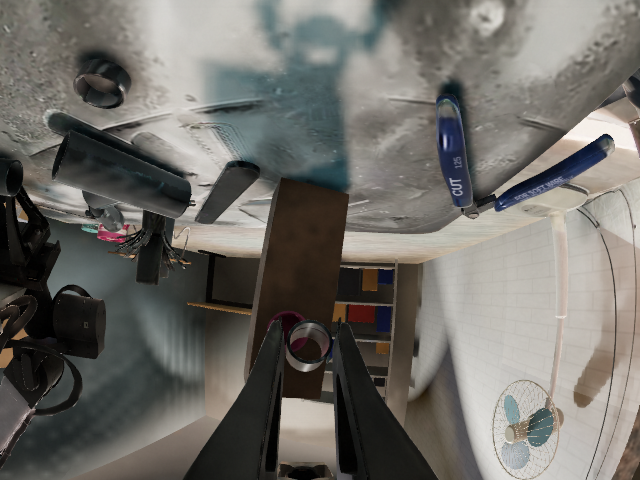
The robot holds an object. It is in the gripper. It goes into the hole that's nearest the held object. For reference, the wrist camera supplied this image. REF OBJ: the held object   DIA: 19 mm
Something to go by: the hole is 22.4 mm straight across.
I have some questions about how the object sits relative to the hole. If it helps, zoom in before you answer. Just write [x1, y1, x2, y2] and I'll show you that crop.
[250, 260, 390, 400]
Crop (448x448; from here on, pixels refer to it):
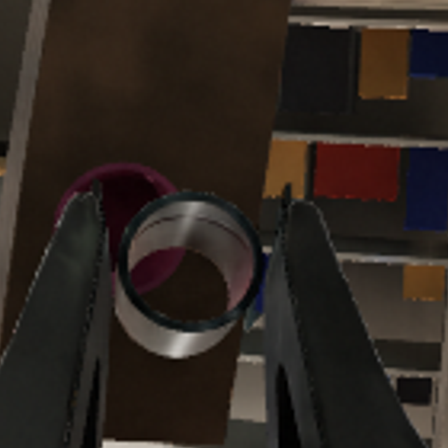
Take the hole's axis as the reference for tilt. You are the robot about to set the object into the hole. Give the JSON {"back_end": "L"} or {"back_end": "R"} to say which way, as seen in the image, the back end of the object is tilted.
{"back_end": "L"}
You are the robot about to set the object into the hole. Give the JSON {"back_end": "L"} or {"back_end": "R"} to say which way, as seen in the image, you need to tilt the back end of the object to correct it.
{"back_end": "R"}
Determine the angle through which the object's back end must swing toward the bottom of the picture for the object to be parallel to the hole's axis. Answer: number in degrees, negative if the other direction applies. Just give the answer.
26.3
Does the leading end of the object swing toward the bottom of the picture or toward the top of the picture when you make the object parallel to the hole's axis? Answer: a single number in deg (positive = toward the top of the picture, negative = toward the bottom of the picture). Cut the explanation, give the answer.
26.3
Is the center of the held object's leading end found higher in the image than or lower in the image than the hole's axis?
Lower
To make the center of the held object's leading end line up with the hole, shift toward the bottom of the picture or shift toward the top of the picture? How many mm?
6.2 mm up
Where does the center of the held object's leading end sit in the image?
(175, 297)
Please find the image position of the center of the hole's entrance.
(122, 230)
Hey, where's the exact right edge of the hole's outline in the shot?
(182, 228)
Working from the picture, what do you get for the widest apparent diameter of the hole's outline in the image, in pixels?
123
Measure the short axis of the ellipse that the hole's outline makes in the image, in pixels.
119
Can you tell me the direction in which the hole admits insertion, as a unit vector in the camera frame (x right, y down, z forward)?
[-0.30, 0.14, 0.94]
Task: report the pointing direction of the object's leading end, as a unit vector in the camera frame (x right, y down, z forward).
[-0.13, 0.57, 0.81]
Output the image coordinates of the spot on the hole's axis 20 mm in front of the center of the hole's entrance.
(146, 252)
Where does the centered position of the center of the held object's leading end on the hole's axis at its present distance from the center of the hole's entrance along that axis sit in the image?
(155, 260)
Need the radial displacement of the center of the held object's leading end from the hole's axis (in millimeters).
7.0
